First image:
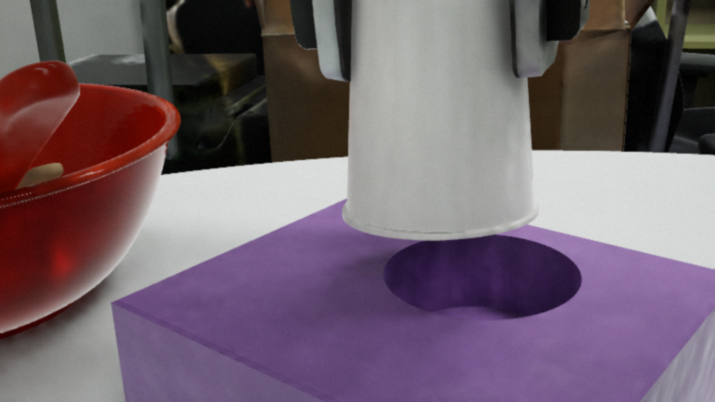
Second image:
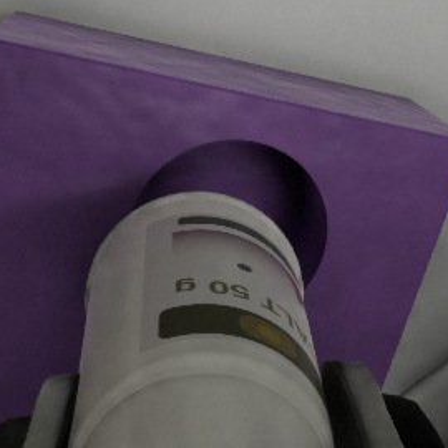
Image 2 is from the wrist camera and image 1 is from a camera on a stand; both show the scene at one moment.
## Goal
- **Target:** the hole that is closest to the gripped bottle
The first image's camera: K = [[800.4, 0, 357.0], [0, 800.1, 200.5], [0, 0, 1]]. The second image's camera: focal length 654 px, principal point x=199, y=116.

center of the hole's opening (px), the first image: x=481, y=271
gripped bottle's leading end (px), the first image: x=440, y=215
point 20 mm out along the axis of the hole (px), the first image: x=483, y=194
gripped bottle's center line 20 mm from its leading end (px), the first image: x=437, y=131
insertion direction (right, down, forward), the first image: [0.02, 0.94, 0.35]
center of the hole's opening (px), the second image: x=228, y=238
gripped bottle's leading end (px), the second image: x=194, y=295
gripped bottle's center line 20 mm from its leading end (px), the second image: x=195, y=348
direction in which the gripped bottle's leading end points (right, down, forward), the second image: [-0.02, -0.21, 0.98]
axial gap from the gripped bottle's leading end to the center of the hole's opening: 15 mm
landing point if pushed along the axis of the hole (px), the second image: x=189, y=259
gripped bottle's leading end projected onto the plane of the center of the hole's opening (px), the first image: x=439, y=274
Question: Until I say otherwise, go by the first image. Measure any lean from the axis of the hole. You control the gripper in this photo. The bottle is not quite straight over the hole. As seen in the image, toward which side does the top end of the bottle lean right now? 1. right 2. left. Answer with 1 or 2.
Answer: 2
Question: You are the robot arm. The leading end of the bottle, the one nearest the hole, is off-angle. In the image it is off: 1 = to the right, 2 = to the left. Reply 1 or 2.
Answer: 1
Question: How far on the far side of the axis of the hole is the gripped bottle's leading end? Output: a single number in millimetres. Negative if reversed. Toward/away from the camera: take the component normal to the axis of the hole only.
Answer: -2
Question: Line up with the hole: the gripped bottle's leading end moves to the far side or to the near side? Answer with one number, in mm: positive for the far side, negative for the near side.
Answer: 2
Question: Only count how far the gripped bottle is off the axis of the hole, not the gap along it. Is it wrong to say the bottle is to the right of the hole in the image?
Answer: Yes
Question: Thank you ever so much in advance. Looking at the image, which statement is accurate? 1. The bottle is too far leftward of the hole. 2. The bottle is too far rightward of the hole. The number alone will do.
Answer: 1
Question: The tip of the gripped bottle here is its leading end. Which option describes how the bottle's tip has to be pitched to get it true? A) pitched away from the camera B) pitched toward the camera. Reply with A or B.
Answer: A
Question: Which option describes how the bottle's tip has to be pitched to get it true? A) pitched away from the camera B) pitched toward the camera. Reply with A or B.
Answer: A
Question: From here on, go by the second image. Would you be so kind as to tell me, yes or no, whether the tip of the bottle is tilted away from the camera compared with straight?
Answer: Yes
